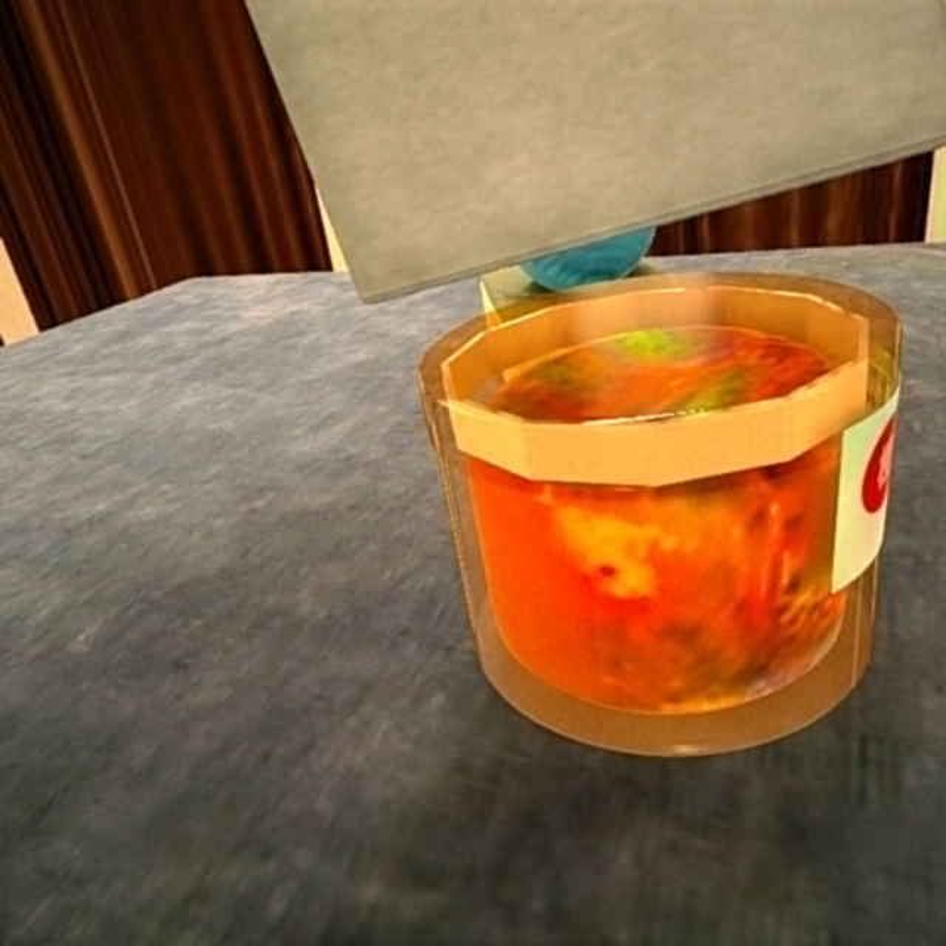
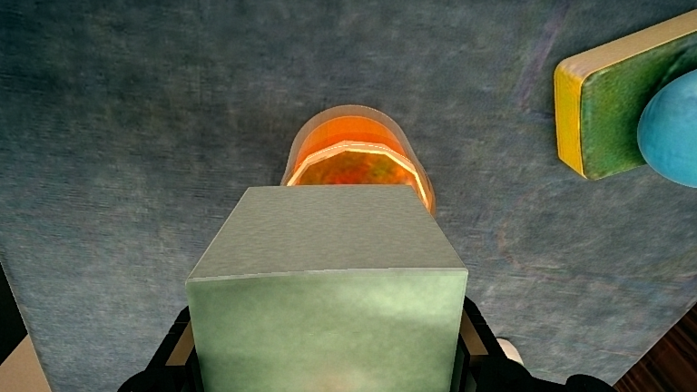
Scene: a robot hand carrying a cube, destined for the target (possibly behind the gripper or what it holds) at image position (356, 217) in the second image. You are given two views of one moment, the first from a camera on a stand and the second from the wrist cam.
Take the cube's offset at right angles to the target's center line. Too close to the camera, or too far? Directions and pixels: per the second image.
Too far.

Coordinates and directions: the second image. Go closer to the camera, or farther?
Closer.

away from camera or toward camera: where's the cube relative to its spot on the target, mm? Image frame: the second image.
away from camera, 3.4 mm

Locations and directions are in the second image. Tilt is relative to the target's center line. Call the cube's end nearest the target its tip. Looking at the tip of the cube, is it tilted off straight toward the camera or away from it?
Away

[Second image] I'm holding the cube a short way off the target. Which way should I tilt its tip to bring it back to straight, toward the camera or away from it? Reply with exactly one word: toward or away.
toward

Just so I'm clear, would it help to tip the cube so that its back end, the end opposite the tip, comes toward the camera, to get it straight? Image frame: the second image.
No

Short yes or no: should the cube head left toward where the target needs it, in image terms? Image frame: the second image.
No
